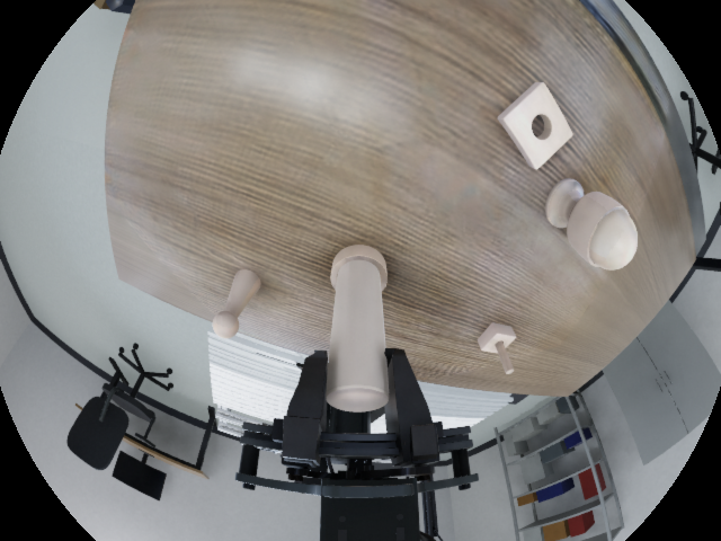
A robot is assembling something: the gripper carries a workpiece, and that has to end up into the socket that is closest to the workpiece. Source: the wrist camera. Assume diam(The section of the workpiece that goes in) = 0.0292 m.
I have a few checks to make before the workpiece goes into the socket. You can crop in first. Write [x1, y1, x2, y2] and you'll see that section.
[250, 200, 470, 420]
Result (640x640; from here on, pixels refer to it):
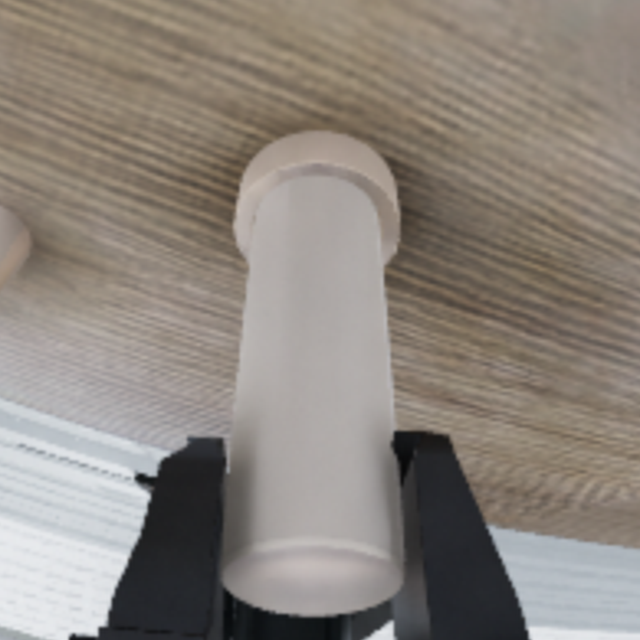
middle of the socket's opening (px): (317, 233)
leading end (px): (316, 224)
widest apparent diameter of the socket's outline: 130 px
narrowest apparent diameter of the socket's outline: 101 px
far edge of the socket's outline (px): (316, 281)
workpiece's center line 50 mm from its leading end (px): (314, 392)
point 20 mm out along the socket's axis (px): (316, 287)
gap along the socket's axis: 3.7 mm
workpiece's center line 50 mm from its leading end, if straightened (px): (313, 386)
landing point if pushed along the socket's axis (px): (316, 214)
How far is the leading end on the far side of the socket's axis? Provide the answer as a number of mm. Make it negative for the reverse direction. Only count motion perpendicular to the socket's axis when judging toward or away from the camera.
-5.6
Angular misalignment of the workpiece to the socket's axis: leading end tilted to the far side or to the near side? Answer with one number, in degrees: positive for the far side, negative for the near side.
-2
